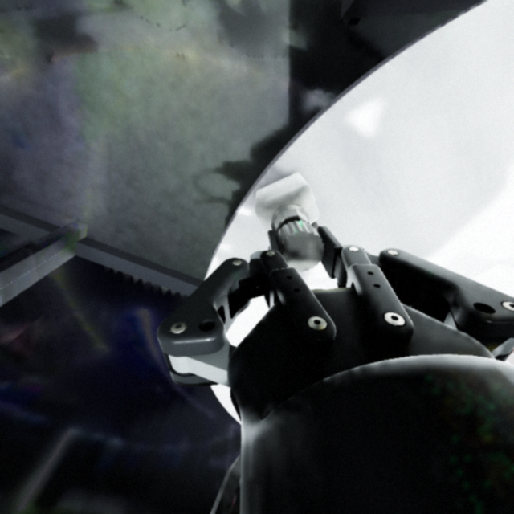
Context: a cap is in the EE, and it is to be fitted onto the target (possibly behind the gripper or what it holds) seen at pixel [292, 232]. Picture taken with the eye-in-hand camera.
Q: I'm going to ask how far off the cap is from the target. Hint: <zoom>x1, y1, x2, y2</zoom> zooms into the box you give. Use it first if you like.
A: <zoom>250, 170, 350, 270</zoom>
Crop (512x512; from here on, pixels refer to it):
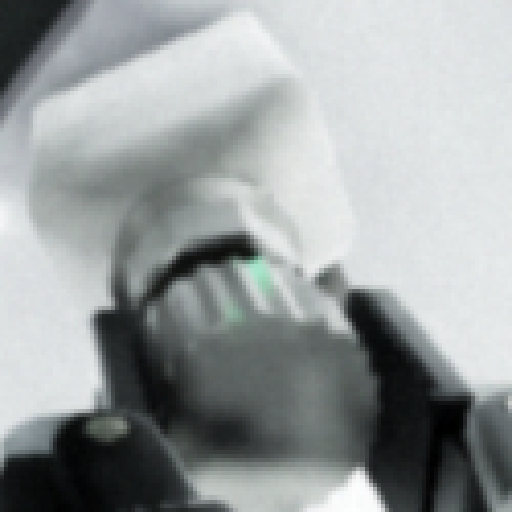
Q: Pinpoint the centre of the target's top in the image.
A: [219, 319]
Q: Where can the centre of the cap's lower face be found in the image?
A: [236, 365]
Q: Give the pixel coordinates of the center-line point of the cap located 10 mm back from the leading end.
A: [250, 395]
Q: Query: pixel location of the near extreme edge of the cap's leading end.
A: [207, 263]
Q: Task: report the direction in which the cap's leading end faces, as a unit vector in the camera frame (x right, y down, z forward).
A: [-0.04, -0.48, 0.88]
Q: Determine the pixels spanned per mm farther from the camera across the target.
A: 6.1
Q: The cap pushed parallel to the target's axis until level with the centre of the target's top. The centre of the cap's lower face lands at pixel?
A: [229, 343]
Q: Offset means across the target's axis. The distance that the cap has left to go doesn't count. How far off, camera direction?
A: 4 mm too far from the camera.
